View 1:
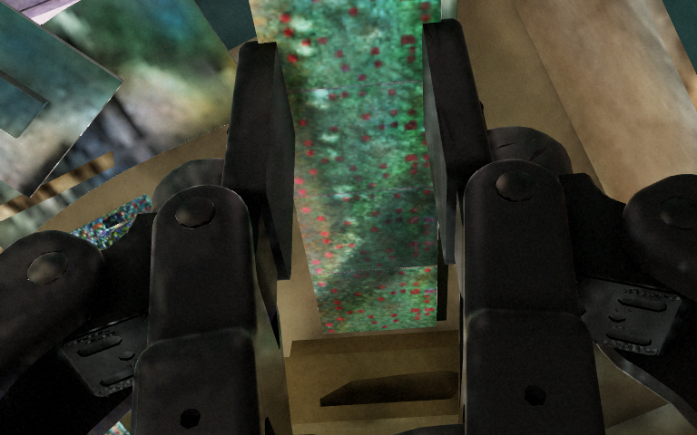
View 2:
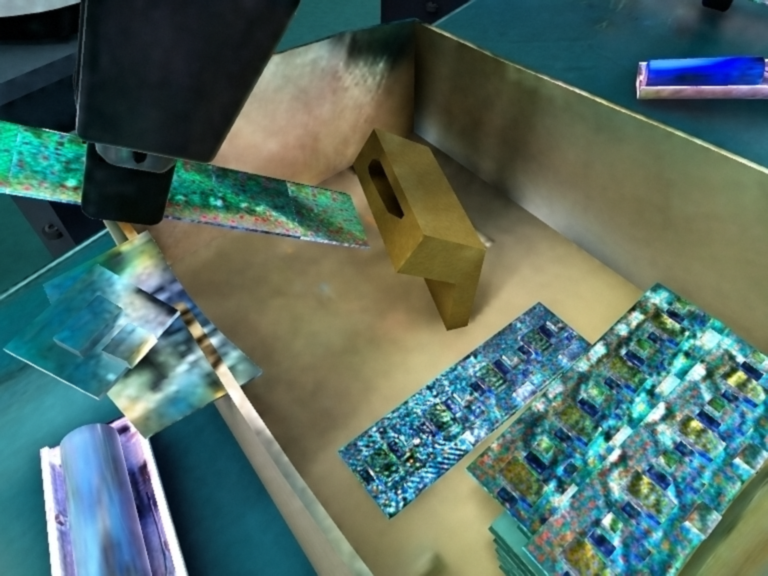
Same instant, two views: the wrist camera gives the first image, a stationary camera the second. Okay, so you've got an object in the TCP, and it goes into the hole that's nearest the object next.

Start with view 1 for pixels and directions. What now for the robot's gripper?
Swing the object's tail end 3° closer to the camera, pivoting on its leading end. Move the object 17 mm closer to the camera. Then slide it straight in.
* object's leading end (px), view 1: x=384, y=324
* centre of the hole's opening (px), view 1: x=390, y=388
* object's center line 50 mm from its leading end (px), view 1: x=373, y=205
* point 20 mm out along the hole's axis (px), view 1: x=387, y=354
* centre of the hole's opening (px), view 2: x=384, y=190
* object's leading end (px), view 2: x=356, y=220
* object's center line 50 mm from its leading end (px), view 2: x=233, y=198
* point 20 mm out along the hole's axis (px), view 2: x=339, y=177
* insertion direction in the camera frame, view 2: [0.82, 0.13, 0.56]
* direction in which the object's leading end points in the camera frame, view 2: [0.84, 0.09, 0.53]
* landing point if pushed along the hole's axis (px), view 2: x=363, y=222
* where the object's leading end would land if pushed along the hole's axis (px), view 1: x=385, y=329
